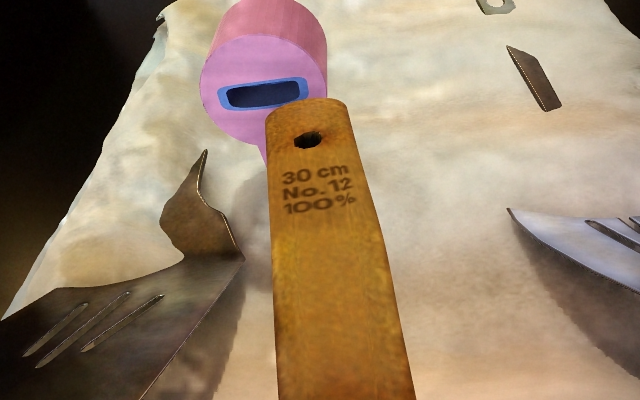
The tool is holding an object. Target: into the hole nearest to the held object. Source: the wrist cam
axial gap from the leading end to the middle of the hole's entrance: 19.7 mm
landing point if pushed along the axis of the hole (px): (306, 74)
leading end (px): (305, 109)
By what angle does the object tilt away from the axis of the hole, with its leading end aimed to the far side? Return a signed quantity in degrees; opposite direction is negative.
3
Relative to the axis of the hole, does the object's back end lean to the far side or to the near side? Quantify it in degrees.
3° to the near side
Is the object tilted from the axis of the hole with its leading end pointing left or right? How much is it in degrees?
6° left
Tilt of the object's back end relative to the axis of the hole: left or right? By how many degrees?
6° right
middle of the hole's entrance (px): (263, 95)
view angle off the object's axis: 30°
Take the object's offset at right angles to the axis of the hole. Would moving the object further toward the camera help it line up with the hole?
No
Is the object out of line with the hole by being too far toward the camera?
Yes
